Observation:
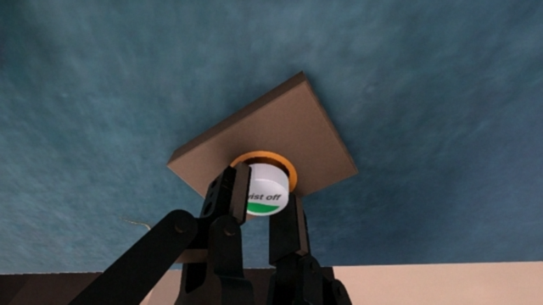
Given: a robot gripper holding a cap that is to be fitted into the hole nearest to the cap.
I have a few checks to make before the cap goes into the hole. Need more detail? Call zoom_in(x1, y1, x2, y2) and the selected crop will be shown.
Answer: zoom_in(200, 140, 300, 240)
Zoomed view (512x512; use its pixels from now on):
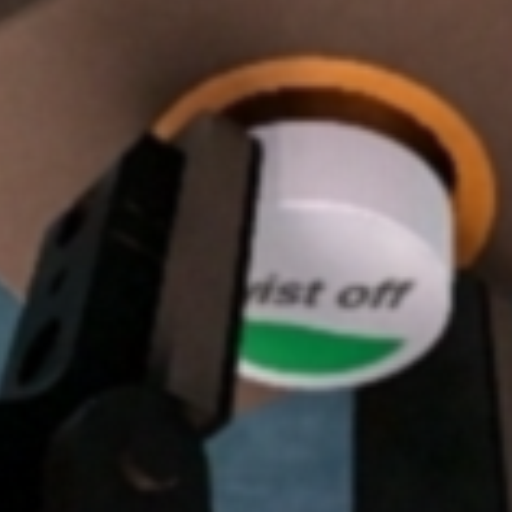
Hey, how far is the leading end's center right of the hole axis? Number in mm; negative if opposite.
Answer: 0
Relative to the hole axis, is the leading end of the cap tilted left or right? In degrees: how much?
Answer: 0°
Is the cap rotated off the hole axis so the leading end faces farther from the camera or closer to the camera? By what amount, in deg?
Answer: 4° closer
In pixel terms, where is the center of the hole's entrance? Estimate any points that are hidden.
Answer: (315, 203)
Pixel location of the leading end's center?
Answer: (313, 223)
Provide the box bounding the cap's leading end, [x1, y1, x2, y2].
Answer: [174, 120, 452, 312]
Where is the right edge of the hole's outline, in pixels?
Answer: (461, 213)
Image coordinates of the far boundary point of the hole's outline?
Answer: (308, 305)
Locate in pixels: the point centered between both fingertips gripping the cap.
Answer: (311, 285)
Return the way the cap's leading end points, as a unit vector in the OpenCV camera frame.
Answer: [0.01, -0.64, 0.77]
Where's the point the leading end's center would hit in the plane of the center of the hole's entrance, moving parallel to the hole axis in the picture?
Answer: (314, 203)
